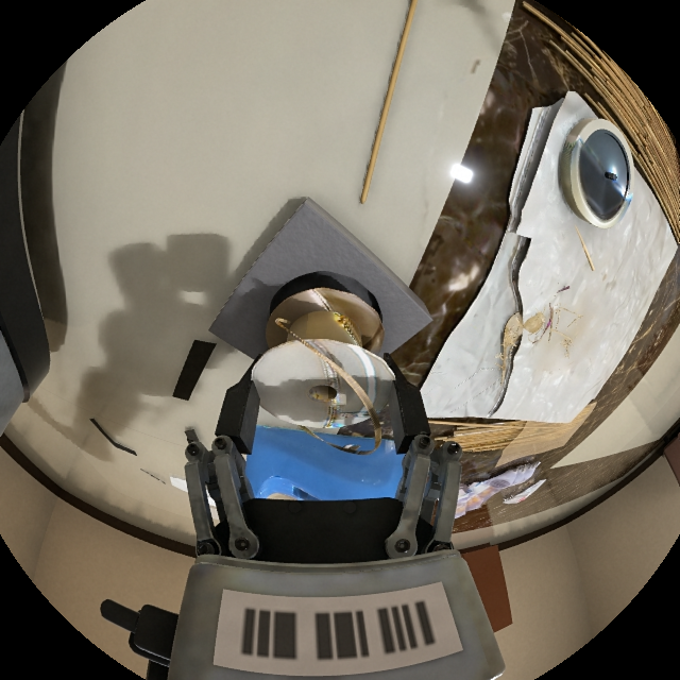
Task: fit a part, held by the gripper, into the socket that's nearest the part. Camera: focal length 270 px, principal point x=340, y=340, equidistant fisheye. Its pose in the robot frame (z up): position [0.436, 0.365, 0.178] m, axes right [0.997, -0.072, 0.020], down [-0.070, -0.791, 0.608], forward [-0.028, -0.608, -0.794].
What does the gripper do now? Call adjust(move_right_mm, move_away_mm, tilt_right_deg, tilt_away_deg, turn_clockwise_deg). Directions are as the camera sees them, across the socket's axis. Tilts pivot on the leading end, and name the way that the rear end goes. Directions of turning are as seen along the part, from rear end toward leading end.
adjust(-0.8, -0.4, -1, -5, 0)
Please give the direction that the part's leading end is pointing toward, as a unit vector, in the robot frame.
[0.00, 0.09, -1.00]
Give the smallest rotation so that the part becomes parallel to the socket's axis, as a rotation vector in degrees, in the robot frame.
[-5, 0, 0]
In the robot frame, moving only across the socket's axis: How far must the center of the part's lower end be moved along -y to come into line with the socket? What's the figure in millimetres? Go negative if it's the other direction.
-1
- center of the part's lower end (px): x=325, y=339
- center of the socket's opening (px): x=324, y=325
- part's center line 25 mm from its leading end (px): x=324, y=368
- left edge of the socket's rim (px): x=266, y=323
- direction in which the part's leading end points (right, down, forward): [-0.02, -0.68, 0.74]
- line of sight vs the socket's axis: 34.4°
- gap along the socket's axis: 15 mm
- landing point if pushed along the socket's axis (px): x=325, y=326
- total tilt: 5.0°
